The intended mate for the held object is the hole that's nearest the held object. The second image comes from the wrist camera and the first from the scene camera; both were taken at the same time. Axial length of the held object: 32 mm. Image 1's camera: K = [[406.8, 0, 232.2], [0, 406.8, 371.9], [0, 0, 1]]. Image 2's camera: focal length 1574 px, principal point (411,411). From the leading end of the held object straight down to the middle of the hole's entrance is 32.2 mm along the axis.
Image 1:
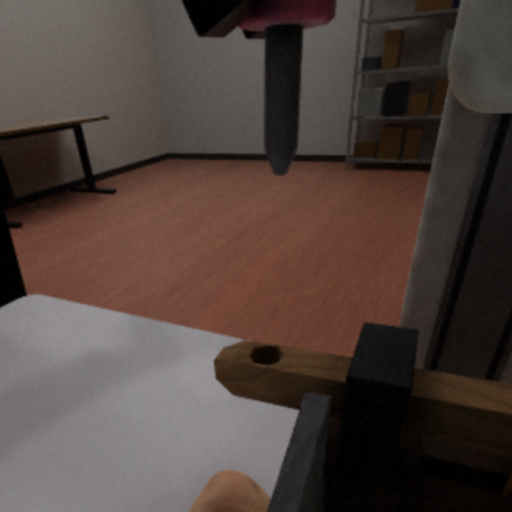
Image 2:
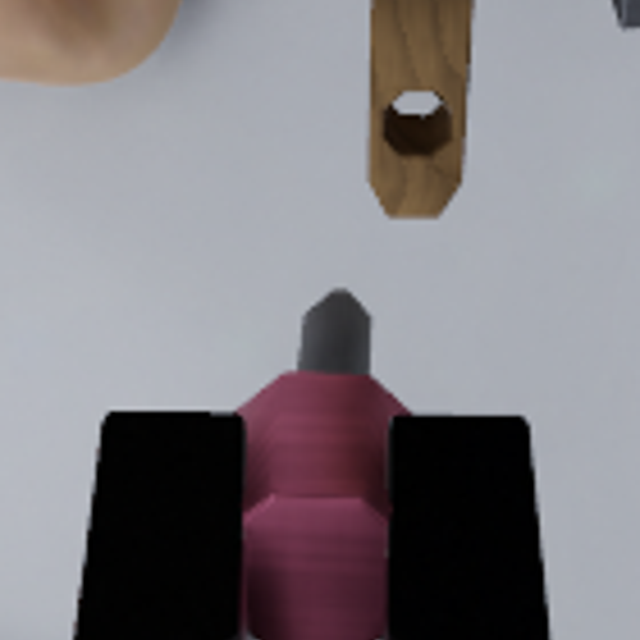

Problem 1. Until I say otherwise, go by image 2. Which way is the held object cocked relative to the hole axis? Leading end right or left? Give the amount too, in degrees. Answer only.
1° right
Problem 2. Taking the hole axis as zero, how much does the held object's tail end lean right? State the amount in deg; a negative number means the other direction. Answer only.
-1
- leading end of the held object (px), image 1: (280,175)
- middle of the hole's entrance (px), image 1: (266,354)
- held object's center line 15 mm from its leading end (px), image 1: (283,62)
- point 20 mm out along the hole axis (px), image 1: (265,259)
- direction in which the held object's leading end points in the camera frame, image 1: [0.04, 0.82, 0.57]
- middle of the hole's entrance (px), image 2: (417,124)
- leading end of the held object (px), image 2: (340,299)
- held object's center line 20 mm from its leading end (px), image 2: (326,458)
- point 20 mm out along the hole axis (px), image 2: (422,229)
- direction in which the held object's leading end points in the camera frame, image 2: [0.01, -0.57, 0.82]
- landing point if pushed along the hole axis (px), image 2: (348,116)
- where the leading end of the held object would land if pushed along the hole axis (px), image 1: (278,339)
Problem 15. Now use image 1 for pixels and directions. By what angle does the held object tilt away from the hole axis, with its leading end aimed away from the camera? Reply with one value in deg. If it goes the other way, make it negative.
-1
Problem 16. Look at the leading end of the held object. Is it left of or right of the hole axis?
right
